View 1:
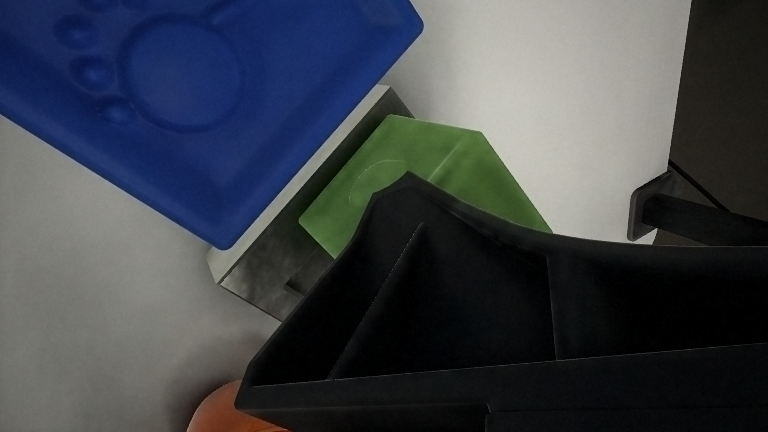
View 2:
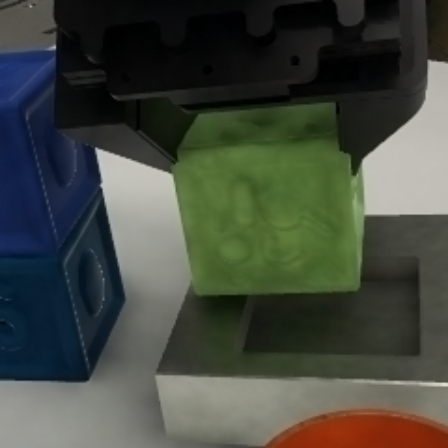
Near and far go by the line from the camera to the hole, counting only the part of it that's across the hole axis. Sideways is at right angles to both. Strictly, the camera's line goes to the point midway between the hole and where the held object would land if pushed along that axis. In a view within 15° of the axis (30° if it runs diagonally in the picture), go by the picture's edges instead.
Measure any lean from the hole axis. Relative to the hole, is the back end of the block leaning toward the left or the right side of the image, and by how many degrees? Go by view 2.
Toward the left side, 1.9 degrees

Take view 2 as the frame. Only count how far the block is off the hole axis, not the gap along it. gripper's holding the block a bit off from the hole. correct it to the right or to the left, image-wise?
to the right

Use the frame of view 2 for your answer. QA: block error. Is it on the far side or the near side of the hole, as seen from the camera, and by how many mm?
Far side, 26.1 mm

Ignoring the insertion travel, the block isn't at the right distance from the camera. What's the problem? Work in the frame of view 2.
It's too far from the camera.

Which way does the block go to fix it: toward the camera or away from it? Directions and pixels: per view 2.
Toward the camera, 26.1 mm.
